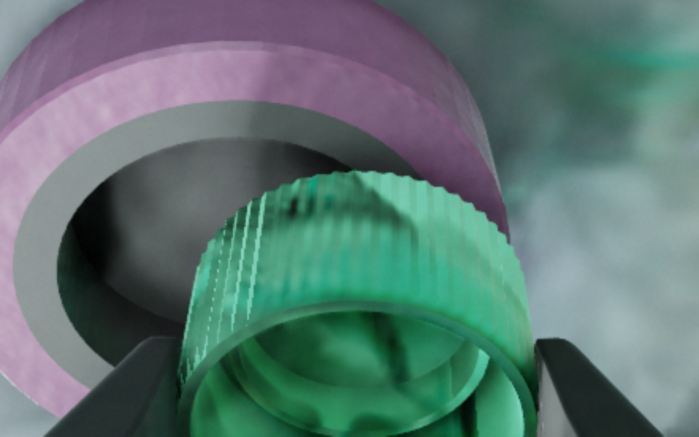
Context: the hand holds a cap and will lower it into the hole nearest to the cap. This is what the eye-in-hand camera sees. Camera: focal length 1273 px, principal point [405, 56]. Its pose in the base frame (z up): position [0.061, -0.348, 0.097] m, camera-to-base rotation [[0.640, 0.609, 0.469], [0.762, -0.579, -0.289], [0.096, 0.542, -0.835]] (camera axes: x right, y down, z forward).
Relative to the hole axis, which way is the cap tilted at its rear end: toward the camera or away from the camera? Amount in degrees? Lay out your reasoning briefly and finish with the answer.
If it were straight, the cap would be seen about 44° from end-on
It's seen about 43° from end-on
Its rear end leans 44 - 43 = 1° toward the camera, so its leading end points away from the camera
So: toward, 1°
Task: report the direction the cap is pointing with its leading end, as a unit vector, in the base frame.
[0.06, 0.05, -1.00]
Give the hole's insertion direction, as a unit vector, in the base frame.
[0.00, 0.00, -1.00]
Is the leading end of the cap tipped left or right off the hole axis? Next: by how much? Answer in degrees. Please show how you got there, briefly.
Leading end at [360, 295]
10 mm back along its center line: [358, 372]
If it were straight, that would be at [367, 373]
The difference has a component of 9.3 px left
At about 11.2 px/mm, that's 9.3 / 11.2 = 0.8 mm
Its rear end leans asin(0.8 / 10) = 5° that way, so its leading end points right
So: right, 5°
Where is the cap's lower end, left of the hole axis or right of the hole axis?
right
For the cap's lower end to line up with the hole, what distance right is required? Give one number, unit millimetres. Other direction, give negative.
-11.8
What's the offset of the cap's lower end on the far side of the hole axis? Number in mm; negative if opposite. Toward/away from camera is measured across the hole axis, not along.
0.4
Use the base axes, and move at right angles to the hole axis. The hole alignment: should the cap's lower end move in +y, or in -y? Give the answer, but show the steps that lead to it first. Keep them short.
Move right ≈ -11.8 mm, along [0.66, 0.75, 0.00]
Move away from the camera ≈ -0.4 mm, along [0.75, -0.66, 0.00]
y: -11.8 × 0.75 + -0.4 × -0.66 = -8.6 mm
So: -y
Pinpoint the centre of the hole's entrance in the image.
[237, 278]
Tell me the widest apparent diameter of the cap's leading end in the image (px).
329 px
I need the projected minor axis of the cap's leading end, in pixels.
245 px
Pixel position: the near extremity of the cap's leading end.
[360, 163]
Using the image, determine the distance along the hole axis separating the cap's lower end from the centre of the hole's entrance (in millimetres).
2.8 mm
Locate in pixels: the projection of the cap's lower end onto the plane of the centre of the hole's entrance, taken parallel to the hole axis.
[358, 275]
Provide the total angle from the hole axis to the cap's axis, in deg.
5°
